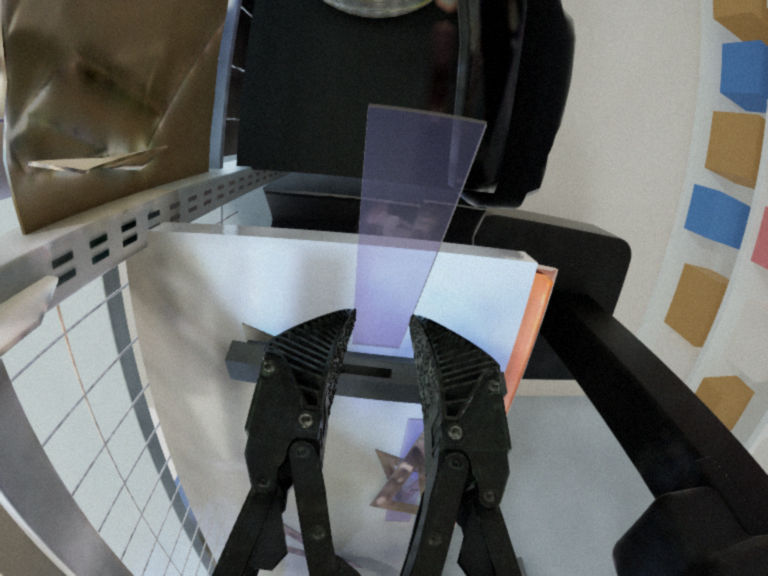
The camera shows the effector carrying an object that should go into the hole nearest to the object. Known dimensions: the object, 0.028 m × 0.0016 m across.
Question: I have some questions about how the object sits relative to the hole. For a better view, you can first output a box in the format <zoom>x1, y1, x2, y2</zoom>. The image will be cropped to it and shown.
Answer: <zoom>280, 160, 510, 390</zoom>
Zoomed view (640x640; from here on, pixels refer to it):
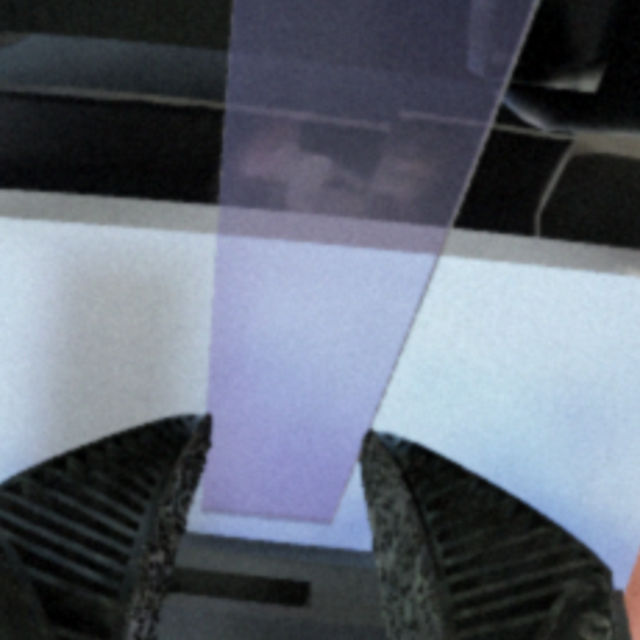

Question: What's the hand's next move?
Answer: Swing the object's tail end 19° away from the viewer, pivoting on its leading end. Move the object 4.0 mm to the left and 12.2 mm toward the viewer. Then guide it straight in.

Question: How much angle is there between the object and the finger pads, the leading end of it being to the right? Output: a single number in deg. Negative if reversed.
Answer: -1

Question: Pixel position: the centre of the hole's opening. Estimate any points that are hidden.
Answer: (233, 586)

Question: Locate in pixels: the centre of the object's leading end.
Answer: (266, 516)

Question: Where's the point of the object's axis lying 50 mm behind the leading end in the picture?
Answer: (288, 420)

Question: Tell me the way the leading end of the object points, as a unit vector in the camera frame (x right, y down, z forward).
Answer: [-0.10, 0.47, 0.88]

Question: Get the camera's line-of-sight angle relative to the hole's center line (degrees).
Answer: 35°

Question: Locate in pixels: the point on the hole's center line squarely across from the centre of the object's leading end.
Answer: (238, 557)

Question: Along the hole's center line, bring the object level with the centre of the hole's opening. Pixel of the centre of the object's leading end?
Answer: (260, 545)
